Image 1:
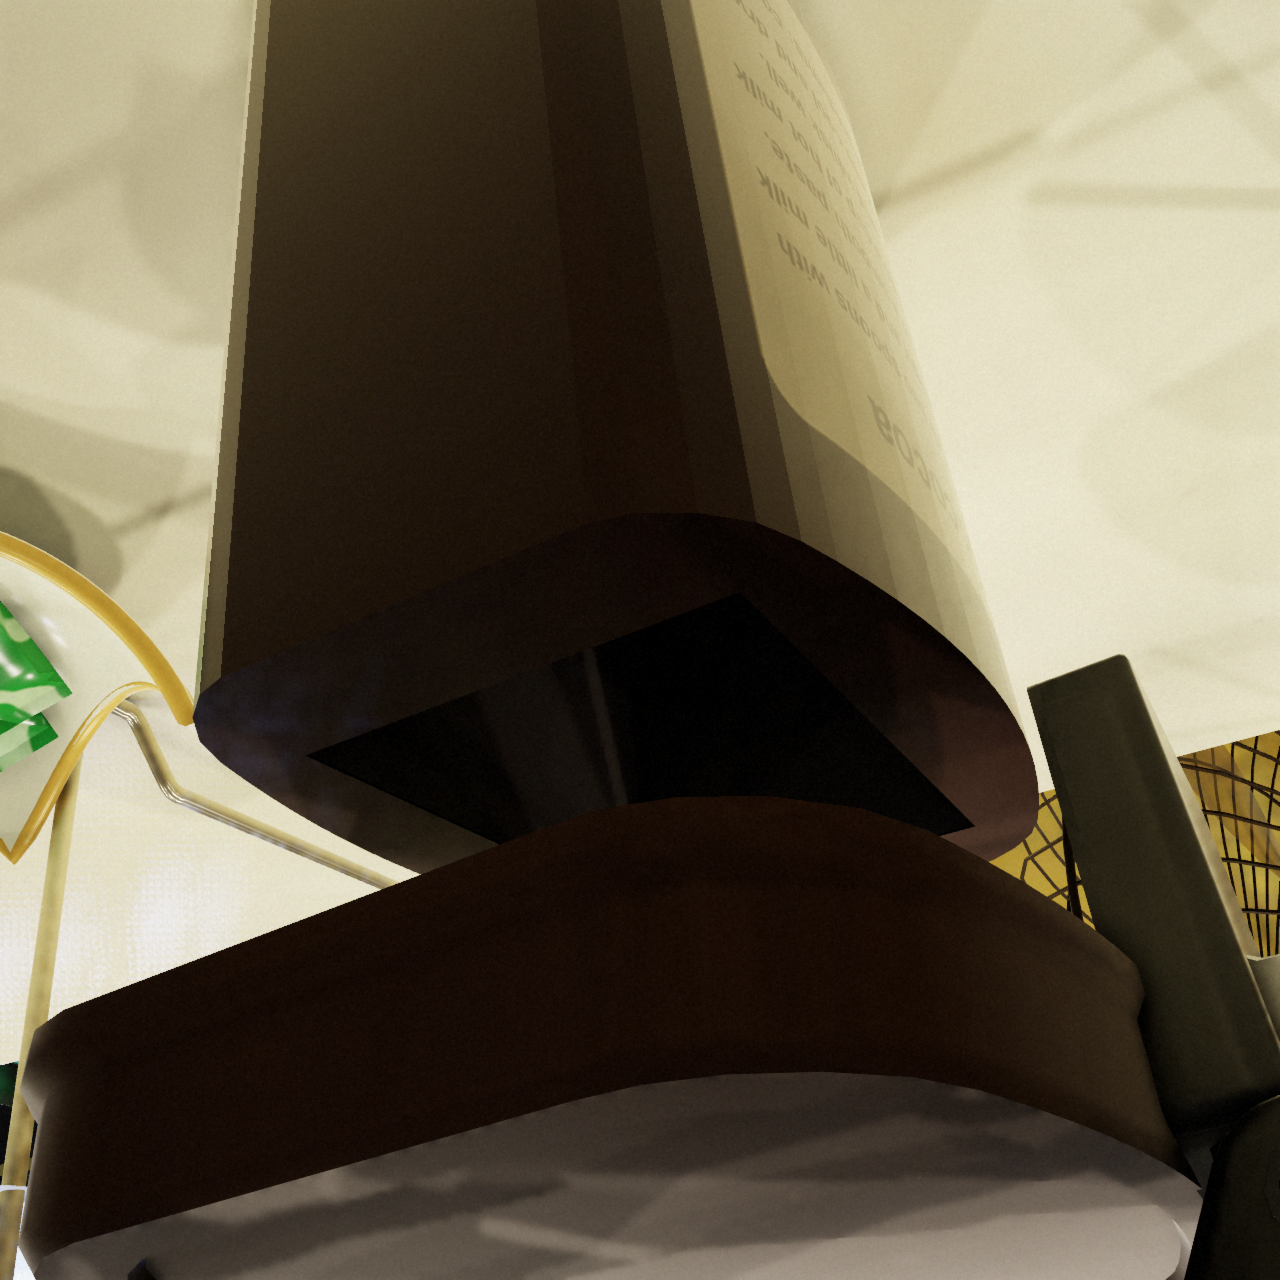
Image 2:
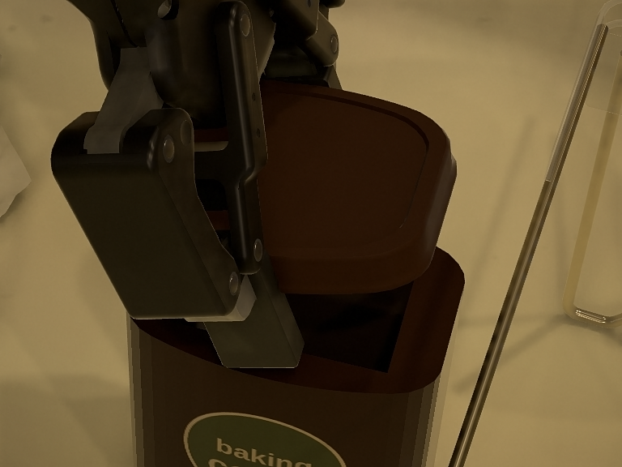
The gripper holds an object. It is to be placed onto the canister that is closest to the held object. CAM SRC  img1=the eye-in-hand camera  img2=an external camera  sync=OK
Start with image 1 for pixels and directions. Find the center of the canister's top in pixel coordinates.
(685, 795)
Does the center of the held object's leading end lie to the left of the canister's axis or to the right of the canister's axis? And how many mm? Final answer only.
0 mm
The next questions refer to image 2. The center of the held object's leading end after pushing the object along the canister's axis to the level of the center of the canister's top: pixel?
(267, 270)
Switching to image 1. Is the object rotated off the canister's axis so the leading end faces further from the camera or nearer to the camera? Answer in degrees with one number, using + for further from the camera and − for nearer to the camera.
+8.2
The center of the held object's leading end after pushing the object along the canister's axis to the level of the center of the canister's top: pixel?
(676, 750)
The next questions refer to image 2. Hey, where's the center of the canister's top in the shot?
(296, 289)
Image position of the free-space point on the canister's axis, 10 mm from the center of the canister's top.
(298, 268)
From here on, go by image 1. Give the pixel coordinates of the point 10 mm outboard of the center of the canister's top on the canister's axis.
(697, 891)
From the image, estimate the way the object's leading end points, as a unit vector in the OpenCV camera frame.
[-0.09, -0.78, 0.62]
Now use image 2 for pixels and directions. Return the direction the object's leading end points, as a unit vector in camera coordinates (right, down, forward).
[0.07, 0.70, 0.71]
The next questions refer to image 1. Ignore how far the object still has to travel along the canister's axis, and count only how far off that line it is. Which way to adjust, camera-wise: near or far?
Far.
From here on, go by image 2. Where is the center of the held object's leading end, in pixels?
(270, 196)
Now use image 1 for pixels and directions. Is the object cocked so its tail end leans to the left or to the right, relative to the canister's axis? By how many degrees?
0.2 degrees left
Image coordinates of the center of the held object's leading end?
(724, 1125)
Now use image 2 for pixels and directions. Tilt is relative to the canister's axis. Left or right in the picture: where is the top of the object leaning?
Left
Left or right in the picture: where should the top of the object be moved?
Right
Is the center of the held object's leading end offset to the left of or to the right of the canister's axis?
Left
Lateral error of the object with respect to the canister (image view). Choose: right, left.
Left
